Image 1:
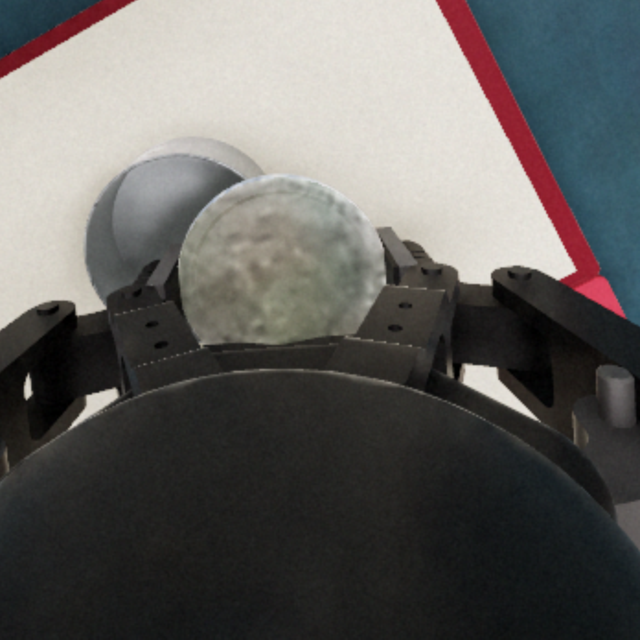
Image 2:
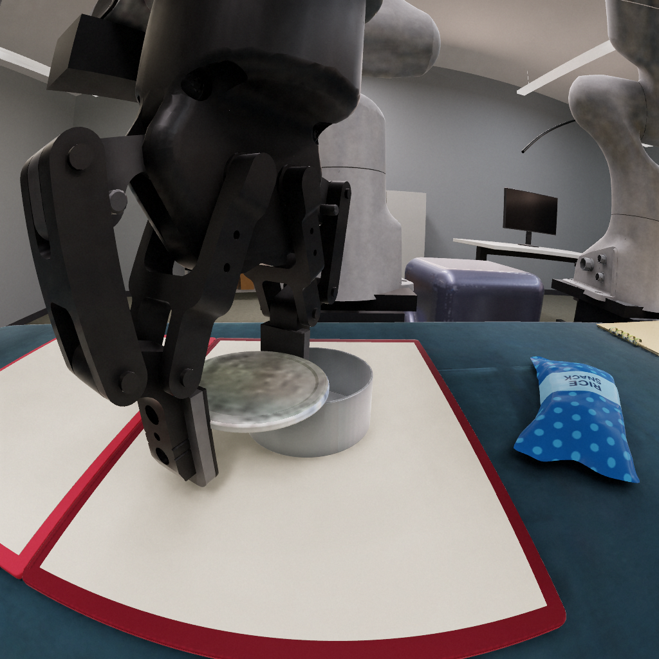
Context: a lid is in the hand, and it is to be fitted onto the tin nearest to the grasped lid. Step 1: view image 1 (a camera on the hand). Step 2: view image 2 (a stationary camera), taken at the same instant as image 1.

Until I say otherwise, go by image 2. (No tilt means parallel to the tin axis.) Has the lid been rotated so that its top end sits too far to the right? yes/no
yes
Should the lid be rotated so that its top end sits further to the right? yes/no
no
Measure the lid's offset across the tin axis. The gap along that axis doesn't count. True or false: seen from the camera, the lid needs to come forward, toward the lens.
False
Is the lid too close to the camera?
Yes.
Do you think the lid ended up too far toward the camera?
Yes
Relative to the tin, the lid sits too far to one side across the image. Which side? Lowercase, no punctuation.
left
